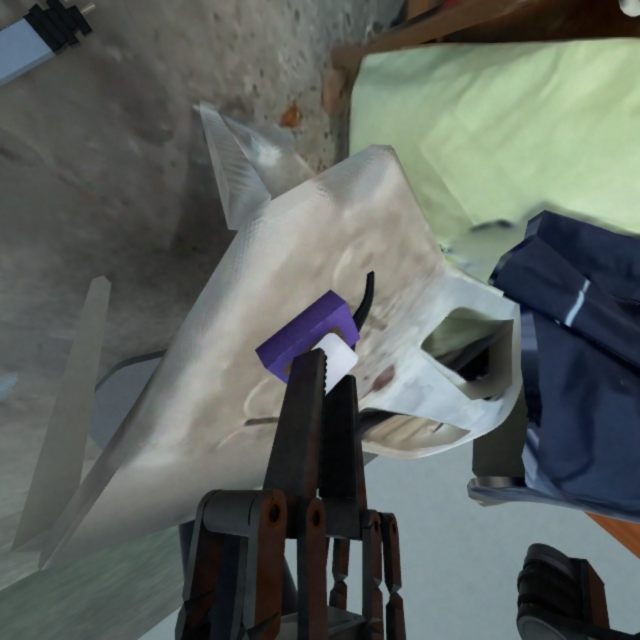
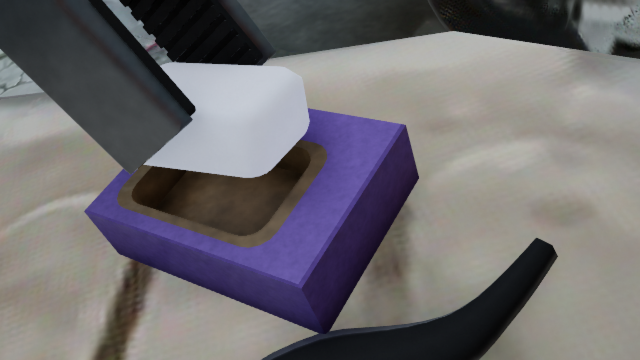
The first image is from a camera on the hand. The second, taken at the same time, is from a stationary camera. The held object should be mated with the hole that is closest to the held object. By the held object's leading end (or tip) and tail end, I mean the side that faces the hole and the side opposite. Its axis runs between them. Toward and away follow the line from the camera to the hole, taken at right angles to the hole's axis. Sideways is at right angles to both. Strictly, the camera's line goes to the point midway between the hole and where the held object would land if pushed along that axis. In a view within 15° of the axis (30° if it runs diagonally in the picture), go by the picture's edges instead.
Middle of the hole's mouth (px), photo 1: (317,356)
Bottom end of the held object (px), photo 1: (319,360)
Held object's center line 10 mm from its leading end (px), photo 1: (326,368)
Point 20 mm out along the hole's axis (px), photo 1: (333,376)
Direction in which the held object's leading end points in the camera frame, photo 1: [-0.42, -0.38, 0.83]
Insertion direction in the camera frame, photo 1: [-0.54, -0.54, 0.64]
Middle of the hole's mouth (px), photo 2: (218,175)
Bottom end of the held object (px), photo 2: (217,146)
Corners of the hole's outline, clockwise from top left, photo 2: (189,124), (319,151), (254,241), (123,198)
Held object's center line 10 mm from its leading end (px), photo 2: (206,107)
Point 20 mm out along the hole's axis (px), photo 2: (182,111)
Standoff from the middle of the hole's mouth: 6 mm
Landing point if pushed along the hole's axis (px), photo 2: (226,164)
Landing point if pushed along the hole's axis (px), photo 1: (315,354)
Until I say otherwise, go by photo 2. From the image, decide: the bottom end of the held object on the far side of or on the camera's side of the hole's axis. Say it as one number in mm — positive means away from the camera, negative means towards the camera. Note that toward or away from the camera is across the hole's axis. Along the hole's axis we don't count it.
+2
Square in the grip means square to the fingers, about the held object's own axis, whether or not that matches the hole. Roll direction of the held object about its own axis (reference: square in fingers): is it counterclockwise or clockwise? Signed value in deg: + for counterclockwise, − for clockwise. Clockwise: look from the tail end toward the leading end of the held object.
-1.1
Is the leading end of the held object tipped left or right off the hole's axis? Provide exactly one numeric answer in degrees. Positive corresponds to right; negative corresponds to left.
-12.6
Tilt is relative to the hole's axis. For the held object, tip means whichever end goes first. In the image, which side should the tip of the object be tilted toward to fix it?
Right
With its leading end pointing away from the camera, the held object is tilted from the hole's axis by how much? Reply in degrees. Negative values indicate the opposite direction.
-9.6
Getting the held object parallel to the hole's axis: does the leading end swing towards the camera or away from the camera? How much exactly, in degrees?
9.6 degrees away
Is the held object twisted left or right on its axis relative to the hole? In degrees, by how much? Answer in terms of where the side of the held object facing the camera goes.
8.6 degrees right
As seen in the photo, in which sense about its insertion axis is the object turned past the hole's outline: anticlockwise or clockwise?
anticlockwise
